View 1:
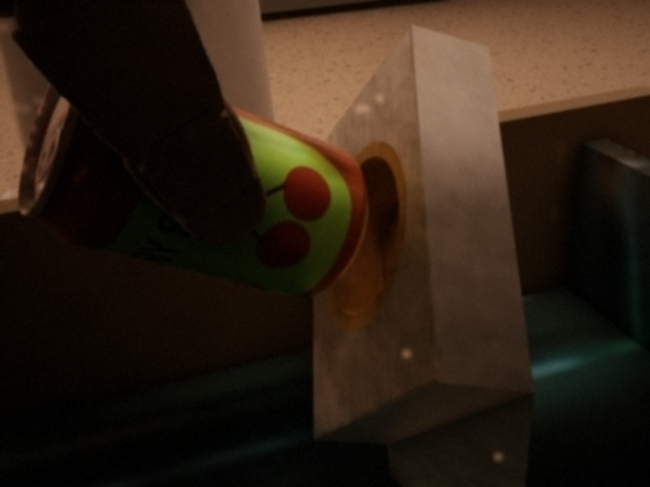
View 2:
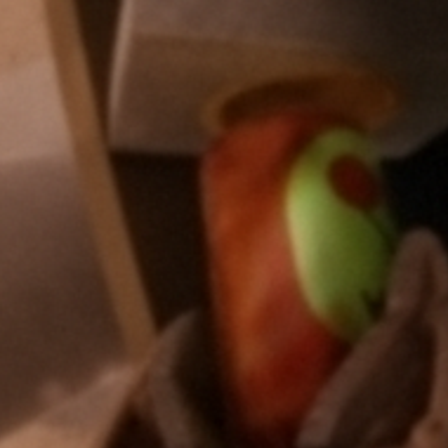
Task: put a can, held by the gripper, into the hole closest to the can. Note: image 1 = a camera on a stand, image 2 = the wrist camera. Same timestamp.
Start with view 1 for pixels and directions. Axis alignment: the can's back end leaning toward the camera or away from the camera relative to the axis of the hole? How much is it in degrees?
Toward, 12 degrees

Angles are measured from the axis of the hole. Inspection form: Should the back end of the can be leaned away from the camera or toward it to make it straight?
The back end should be leaned 12° away from the camera.

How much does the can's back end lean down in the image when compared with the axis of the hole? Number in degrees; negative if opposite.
-6

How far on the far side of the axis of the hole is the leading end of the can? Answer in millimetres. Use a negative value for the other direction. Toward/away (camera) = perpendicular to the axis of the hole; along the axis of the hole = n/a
11.2

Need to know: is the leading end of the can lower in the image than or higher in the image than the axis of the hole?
Higher

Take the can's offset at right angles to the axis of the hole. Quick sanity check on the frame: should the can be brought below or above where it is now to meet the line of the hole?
Below
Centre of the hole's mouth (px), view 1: (361, 235)
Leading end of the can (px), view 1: (333, 227)
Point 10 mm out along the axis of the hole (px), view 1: (339, 231)
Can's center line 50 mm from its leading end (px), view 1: (231, 196)
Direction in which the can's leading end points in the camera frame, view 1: [0.81, 0.24, 0.54]
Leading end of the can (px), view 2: (284, 141)
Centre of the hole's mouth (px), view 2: (305, 113)
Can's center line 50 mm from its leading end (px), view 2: (306, 262)
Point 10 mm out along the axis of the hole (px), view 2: (308, 137)
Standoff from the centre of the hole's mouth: 8.5 mm
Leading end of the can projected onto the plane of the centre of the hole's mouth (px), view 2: (282, 121)
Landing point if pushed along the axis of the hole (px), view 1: (351, 230)

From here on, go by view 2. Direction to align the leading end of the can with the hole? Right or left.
Right

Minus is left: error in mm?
-9.3 mm
